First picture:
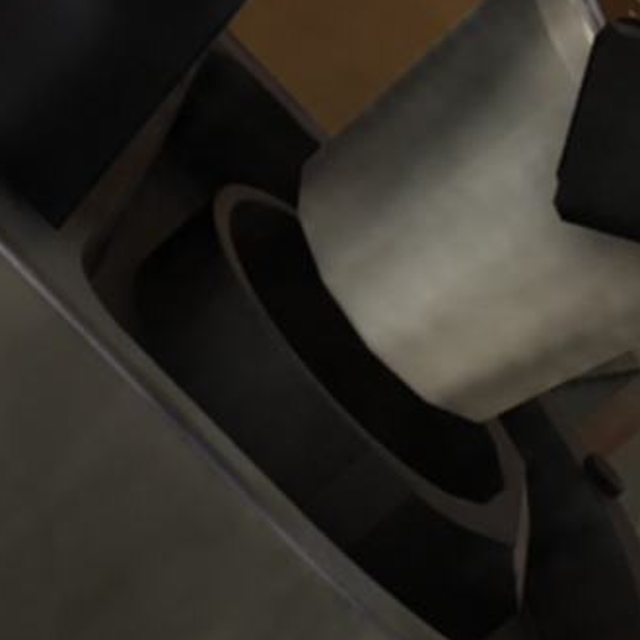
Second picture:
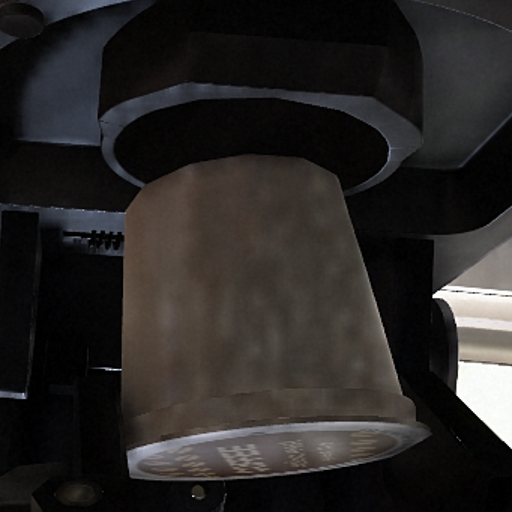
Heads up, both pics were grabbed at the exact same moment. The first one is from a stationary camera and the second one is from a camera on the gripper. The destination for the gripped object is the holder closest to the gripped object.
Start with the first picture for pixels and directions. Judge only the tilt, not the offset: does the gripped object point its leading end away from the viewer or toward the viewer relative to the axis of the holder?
away

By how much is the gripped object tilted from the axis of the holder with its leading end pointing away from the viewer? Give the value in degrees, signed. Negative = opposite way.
+7

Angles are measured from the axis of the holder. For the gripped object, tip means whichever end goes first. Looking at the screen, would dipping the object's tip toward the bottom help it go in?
Yes

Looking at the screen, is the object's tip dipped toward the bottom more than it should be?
No

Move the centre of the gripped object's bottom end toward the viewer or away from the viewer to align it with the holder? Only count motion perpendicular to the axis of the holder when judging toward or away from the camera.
toward

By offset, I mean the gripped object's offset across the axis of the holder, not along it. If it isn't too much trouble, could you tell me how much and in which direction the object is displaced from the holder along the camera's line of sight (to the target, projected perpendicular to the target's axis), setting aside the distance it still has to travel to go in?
1.7 mm away from the camera

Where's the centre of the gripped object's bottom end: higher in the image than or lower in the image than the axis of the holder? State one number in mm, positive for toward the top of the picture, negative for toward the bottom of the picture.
+2.8

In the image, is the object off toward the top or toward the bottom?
Top
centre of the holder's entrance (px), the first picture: (366, 352)
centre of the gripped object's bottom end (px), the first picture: (401, 290)
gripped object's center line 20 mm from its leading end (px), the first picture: (534, 196)
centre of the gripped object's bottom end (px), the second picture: (231, 200)
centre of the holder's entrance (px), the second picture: (247, 155)
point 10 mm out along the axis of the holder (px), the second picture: (246, 210)
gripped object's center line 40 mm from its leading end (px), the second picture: (261, 429)
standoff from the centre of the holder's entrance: 7.6 mm
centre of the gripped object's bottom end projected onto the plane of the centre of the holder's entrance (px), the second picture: (232, 159)
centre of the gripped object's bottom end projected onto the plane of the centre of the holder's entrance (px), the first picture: (354, 331)

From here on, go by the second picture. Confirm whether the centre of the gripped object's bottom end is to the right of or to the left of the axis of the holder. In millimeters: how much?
left, 2.5 mm

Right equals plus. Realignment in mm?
2.5 mm

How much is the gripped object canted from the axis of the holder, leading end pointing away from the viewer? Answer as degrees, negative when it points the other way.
+2
